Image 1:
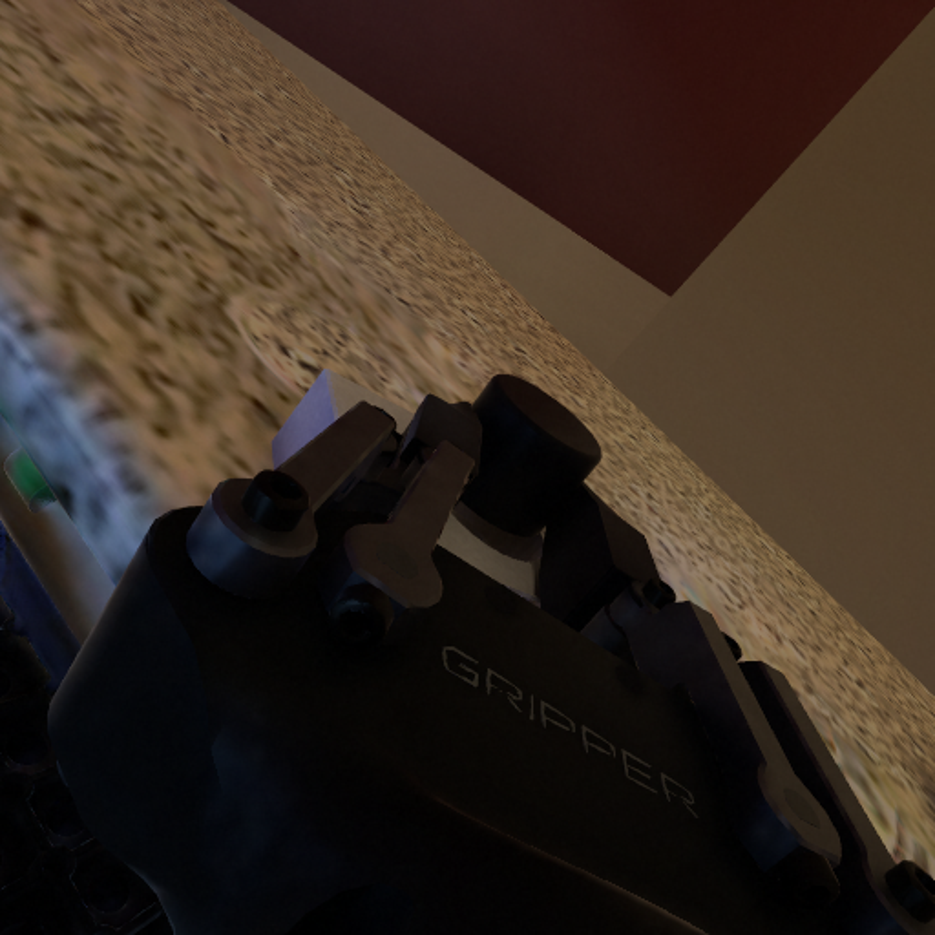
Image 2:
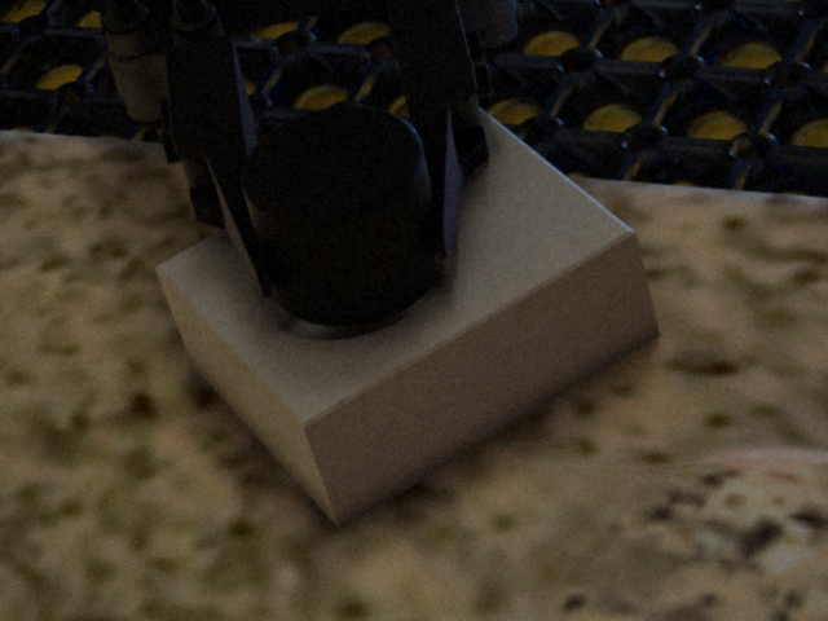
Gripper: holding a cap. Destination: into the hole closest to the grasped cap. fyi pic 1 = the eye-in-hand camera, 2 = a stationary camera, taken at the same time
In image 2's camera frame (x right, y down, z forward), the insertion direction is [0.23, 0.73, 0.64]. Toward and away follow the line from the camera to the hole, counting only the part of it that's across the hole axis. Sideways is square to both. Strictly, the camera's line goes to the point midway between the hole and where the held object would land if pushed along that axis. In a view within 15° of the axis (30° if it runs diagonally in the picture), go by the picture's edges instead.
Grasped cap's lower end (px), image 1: x=489, y=491
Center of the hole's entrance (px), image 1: x=486, y=504
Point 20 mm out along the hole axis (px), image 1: x=541, y=444
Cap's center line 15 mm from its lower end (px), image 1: x=526, y=443
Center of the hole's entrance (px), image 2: x=352, y=270
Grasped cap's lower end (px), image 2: x=356, y=266
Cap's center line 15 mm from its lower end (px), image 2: x=340, y=199
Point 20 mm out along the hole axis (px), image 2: x=323, y=182
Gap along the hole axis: 2.3 mm
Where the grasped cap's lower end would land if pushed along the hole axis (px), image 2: x=359, y=276
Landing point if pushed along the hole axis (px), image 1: x=483, y=497
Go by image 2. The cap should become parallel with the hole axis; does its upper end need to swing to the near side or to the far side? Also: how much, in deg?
0.8 degrees to the far side
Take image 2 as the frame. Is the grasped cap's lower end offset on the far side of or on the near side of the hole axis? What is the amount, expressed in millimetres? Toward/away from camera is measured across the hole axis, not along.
2.2 mm to the near side
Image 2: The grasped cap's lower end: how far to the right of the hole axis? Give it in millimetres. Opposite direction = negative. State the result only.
+0.9
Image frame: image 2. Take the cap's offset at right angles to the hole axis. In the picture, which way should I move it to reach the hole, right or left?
left
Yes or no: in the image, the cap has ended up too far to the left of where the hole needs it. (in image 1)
Yes
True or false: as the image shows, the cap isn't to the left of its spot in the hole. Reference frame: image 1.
False
